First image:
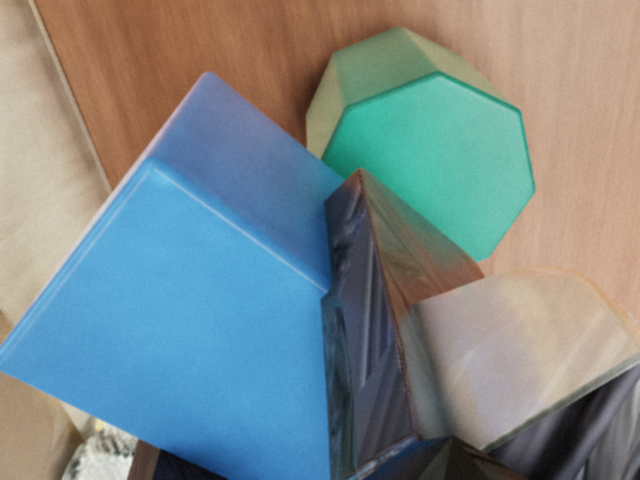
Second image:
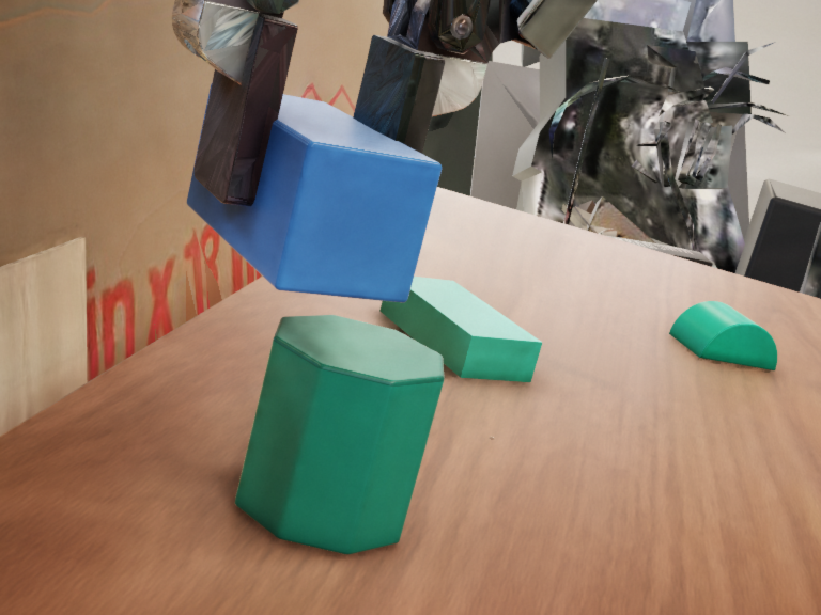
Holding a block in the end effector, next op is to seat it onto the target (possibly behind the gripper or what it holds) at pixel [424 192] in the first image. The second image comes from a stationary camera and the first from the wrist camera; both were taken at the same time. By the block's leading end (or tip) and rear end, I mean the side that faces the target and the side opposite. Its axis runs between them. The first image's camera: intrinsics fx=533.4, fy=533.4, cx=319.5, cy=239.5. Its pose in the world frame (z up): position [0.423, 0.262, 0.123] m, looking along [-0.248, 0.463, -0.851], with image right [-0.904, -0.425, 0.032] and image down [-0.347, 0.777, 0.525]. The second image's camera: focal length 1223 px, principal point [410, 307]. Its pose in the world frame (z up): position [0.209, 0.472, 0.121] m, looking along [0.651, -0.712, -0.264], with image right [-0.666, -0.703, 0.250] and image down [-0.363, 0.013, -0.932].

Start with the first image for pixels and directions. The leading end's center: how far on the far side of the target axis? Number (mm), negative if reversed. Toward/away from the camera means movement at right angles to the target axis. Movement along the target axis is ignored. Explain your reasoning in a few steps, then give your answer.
The first image: leading end at [314, 271], target at [424, 192]
The second image: leading end at [288, 251], target at [361, 345]
Let g be the gap along the axis, d the offset away from the first image's camera, and s the offset to the right in the first image
s ≈ -20.2 mm
In the first image it looks 4.2 mm out along the axis: 0.49 g + 0.85 d + 0.19 s = 4.2
In the second image it looks 15.7 mm out along the axis: 0.95 g - 0.3 d - 0.03 s = 15.7
Solving: g = 16.0 mm, d = 0.3 mm
Answer: 0.3
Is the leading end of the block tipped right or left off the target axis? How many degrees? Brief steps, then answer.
Leading end at [314, 271]
20 mm back along its center line: [316, 366]
If it were straight, that would be at [317, 366]
The difference has a component of 1.4 px left
At about 8.22 px/mm, that's 1.4 / 8.22 = 0.2 mm
Its rear end leans asin(0.2 / 20) = 1° that way, so its leading end points right
Answer: right, 1 degree
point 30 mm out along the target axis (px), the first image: [471, 299]
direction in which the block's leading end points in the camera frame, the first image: [-0.02, -0.52, 0.85]
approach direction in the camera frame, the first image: [-0.03, -0.52, 0.85]
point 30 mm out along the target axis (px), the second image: [395, 214]
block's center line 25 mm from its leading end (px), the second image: [314, 138]
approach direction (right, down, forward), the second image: [-0.25, 0.93, 0.26]
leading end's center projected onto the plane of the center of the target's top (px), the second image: [272, 320]
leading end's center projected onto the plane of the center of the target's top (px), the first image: [312, 219]
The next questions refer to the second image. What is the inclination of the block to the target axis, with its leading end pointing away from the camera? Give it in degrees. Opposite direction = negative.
0
